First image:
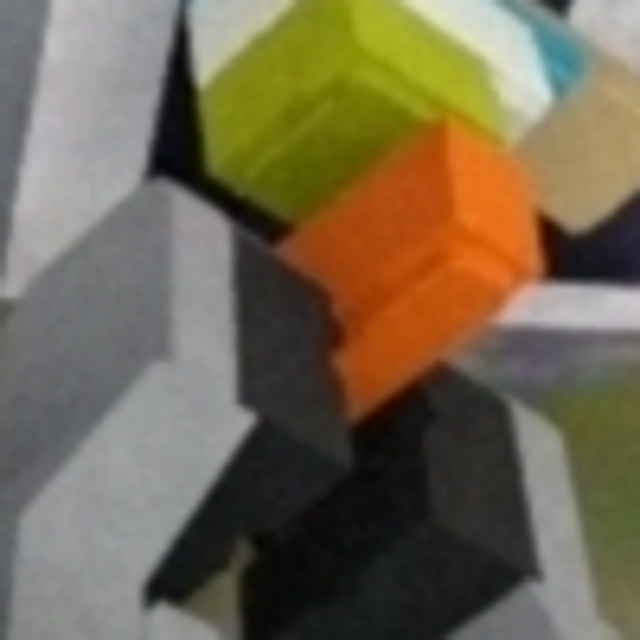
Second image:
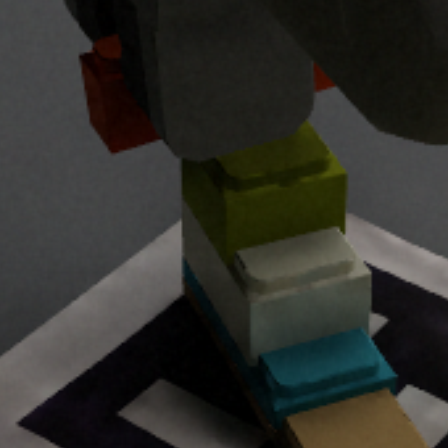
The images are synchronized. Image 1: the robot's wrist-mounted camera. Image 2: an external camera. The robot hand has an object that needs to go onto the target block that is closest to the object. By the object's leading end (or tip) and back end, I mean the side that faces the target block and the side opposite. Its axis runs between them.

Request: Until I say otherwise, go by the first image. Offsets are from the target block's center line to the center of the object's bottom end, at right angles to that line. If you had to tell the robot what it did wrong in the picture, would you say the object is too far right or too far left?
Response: I'd say it's too far left.

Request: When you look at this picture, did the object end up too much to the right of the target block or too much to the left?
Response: left

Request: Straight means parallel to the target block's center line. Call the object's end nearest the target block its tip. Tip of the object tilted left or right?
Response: Right

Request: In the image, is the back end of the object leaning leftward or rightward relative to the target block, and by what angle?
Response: Leftward, 6°

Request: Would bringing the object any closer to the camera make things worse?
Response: No

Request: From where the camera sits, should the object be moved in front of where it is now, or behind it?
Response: in front
